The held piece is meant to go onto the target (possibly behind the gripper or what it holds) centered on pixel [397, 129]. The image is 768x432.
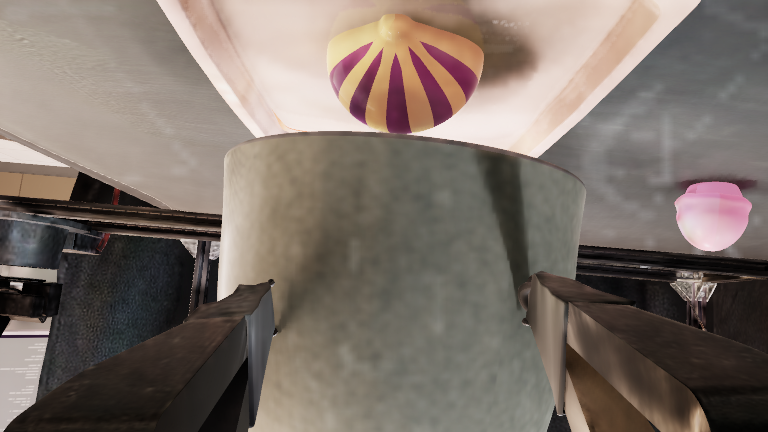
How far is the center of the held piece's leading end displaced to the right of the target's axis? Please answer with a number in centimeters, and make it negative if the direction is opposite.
0.36

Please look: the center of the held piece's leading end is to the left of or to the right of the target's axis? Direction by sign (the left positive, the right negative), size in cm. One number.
-0.36

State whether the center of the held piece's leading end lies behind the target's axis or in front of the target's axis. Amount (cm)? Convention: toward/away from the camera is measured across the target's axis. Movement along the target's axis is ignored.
Behind, 0.35 cm

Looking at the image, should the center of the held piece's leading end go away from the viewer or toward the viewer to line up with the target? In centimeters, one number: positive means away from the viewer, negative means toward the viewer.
-0.35

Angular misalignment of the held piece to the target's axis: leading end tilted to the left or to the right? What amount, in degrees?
0.0°

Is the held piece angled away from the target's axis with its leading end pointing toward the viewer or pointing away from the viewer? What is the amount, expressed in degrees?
Toward, 0.6°

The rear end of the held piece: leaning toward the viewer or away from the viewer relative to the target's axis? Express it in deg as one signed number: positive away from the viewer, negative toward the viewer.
0.6

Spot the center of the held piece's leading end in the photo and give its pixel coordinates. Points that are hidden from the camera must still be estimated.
(402, 181)

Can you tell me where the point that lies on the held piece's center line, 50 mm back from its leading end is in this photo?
(391, 322)

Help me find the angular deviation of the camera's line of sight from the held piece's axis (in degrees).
78.2°

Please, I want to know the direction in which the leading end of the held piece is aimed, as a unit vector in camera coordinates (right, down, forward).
[0.09, -0.99, 0.14]

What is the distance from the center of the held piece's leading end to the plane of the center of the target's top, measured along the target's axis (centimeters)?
1.78 cm

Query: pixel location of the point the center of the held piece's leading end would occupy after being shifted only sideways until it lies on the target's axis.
(393, 178)

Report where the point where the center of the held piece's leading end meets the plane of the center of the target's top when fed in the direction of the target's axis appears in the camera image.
(406, 133)

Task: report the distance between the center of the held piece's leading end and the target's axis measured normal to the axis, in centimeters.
0.50 cm
